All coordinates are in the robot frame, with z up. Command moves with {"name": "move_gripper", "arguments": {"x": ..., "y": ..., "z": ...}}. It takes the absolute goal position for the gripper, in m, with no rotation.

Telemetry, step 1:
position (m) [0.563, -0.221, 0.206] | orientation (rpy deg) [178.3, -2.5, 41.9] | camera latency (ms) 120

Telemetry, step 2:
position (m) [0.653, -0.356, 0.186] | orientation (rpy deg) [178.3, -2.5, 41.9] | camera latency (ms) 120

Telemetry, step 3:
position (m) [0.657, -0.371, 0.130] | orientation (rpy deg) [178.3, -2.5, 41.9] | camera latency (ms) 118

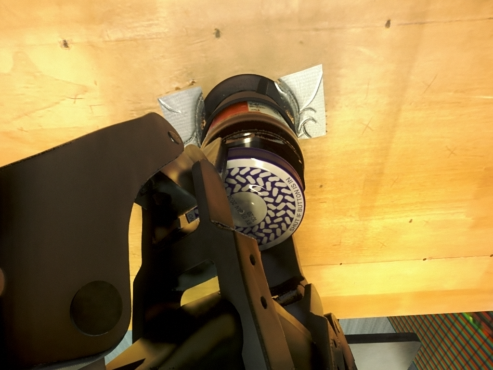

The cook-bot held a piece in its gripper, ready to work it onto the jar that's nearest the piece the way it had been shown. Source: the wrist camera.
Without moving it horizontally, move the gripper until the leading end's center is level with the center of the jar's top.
{"name": "move_gripper", "arguments": {"x": 0.657, "y": -0.371, "z": 0.127}}
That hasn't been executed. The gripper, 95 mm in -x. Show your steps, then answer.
Now at [0.657, -0.371, 0.130]
Move by [-0.095, 0.000, 0.000]
x: 0.657 - 0.095 = 0.562
y: -0.371 + 0.000 = -0.371
z: 0.130 + 0.000 = 0.130
=> {"name": "move_gripper", "arguments": {"x": 0.562, "y": -0.371, "z": 0.130}}
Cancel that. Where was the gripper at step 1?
[0.563, -0.221, 0.206]
